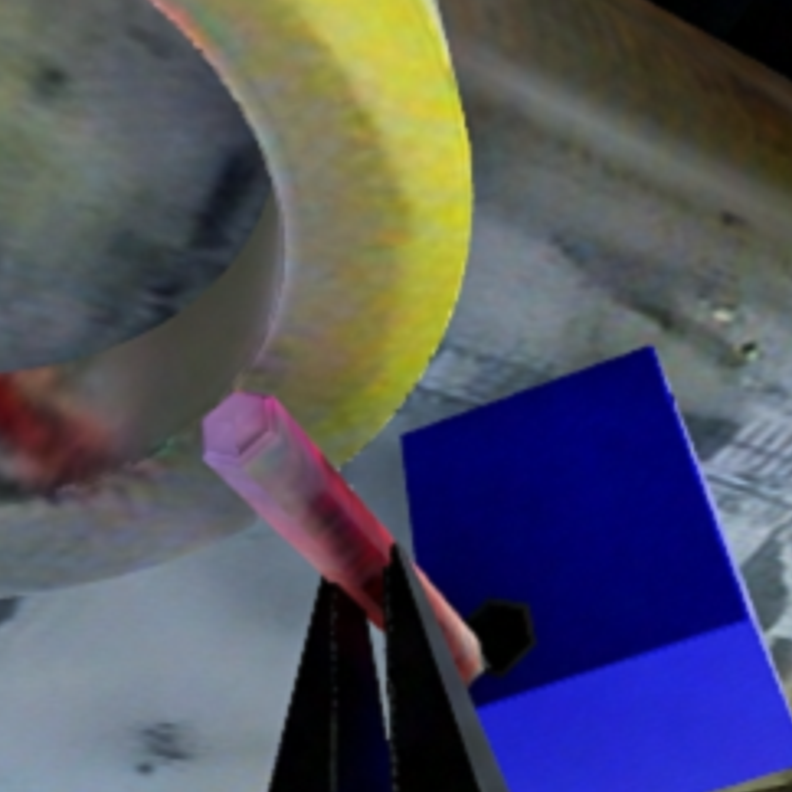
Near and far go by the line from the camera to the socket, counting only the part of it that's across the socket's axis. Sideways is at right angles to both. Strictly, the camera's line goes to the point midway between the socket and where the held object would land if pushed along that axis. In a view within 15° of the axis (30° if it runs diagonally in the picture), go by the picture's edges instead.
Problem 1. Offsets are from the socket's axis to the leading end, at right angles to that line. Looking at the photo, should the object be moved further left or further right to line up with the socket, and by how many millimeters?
Further right, 5 mm
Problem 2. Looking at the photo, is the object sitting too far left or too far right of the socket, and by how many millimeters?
Too far left, 5 mm
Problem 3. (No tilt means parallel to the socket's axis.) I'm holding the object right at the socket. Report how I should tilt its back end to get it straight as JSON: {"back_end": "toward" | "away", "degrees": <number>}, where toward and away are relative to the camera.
{"back_end": "away", "degrees": 10}
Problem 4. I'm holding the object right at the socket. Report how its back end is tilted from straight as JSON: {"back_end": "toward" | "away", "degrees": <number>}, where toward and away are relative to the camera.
{"back_end": "toward", "degrees": 10}
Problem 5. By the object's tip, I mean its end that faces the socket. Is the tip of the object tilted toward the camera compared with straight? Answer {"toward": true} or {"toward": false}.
{"toward": false}
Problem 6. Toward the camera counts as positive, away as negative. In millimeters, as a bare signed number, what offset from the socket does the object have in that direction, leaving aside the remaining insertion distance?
1
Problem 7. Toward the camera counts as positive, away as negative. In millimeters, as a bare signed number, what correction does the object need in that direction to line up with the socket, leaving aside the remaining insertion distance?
-1
